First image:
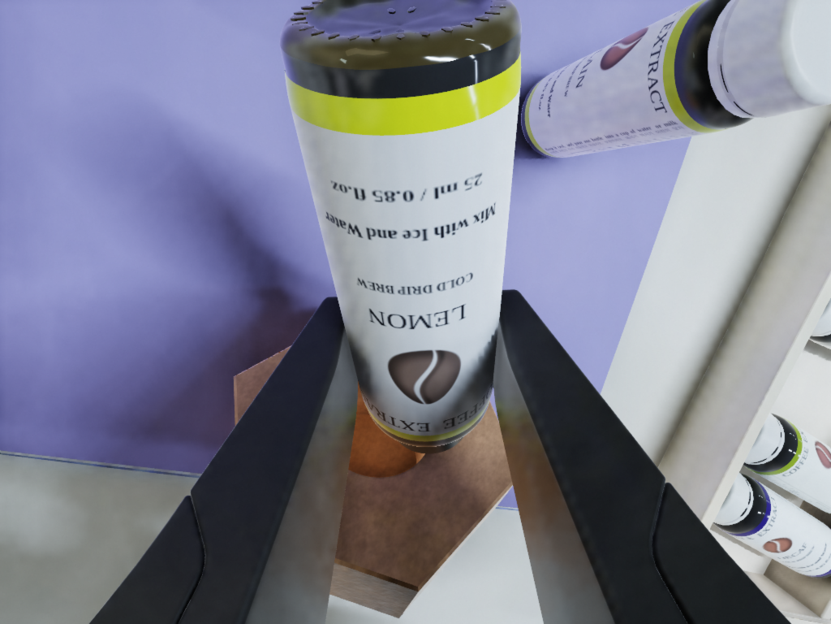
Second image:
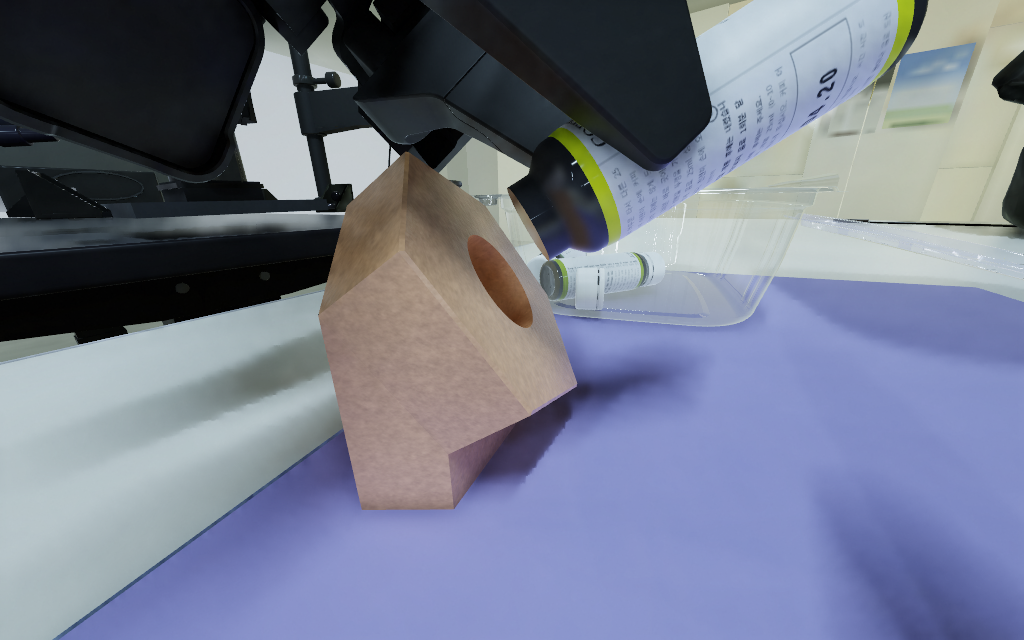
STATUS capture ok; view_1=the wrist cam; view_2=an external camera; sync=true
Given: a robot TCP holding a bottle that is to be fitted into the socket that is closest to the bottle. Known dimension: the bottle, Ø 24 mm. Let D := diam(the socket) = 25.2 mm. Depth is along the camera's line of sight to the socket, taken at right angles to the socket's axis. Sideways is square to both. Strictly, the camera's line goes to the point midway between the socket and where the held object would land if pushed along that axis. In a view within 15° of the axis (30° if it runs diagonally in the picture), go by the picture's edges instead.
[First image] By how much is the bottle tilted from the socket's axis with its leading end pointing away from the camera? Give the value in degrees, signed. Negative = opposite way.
5
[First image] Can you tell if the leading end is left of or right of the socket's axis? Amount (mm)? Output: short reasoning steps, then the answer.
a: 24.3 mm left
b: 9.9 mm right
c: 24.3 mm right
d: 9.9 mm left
Leading end at [429, 416], socket at [376, 423]
Gap along the axis ≈ 13.3 mm
Pushed straight in, it lands at [415, 449]
Its miss has a component of 45.2 px right
Scale that way ≈ 4.55 px/mm
Offset = 45.2 / 4.55 = 9.9 mm
=> b
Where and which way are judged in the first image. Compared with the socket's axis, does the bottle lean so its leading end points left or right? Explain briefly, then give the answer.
Leading end at [429, 416]
50 mm back along its center line: [412, 194]
If it were straight, that would be at [519, 200]
The difference has a component of 103.2 px left
At about 8.03 px/mm, that's 103.2 / 8.03 = 12.9 mm
Its back end leans asin(12.9 / 50) = 15° that way, so its leading end points right
=> right
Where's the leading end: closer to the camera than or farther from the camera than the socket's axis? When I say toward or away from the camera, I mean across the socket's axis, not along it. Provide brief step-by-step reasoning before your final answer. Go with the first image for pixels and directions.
The first image: leading end at [429, 416], socket at [376, 423]
The second image: leading end at [528, 225], socket at [502, 280]
Let g be the gap along the axis, d the offset away from the first image's camera, and s the offset to the right in the first image
s ≈ 9.9 mm
In the first image it looks 4.0 mm out along the axis: 0.54 g + 0.84 d - 0.07 s = 4.0
In the second image it looks 10.2 mm out along the axis: 0.95 g - 0.11 d - 0.29 s = 10.2
Solving: g = 13.4 mm, d = -3.0 mm
=> closer
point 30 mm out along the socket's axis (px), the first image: [402, 334]
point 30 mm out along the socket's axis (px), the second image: [619, 204]
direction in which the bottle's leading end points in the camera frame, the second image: [-0.85, 0.52, 0.08]
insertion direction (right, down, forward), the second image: [-0.81, 0.48, 0.34]
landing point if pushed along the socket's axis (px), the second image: [476, 261]
